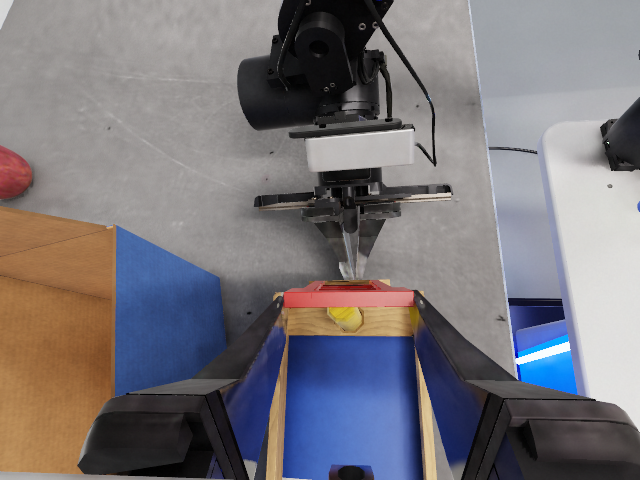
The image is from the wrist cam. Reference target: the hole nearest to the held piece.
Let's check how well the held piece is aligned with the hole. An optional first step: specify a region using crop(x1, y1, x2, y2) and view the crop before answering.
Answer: crop(280, 180, 430, 330)
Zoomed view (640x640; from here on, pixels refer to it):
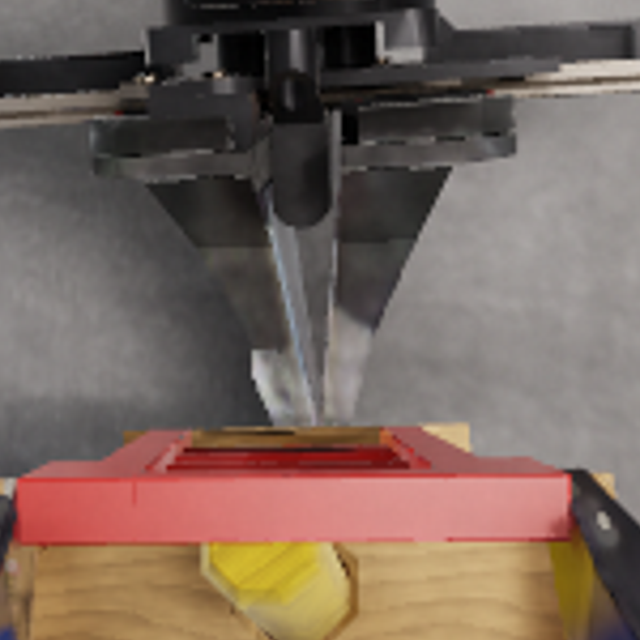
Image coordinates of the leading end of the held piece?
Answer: (285, 447)
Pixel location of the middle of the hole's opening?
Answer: (292, 466)
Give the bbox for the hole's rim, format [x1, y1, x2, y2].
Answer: [153, 435, 434, 496]
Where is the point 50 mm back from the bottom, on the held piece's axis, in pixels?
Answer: (286, 470)
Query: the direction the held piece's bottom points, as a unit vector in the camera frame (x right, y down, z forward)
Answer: [0.07, 0.06, 1.00]
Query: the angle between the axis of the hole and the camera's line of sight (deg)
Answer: 12 degrees
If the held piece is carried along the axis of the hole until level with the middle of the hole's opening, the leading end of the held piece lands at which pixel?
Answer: (289, 456)
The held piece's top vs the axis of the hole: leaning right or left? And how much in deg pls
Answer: Right, 5 degrees
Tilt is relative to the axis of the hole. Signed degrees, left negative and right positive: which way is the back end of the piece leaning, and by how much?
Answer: +5°
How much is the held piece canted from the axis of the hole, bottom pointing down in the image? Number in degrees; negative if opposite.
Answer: -15
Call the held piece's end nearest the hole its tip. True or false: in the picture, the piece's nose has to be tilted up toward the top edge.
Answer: False
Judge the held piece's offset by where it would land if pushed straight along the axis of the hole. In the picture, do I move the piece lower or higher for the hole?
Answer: Move it lower in the picture.
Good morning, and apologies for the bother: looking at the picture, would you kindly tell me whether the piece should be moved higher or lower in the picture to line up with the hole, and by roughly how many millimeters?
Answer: Lower, by 1.7 mm
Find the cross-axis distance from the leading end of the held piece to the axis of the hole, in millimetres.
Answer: 1.8 mm
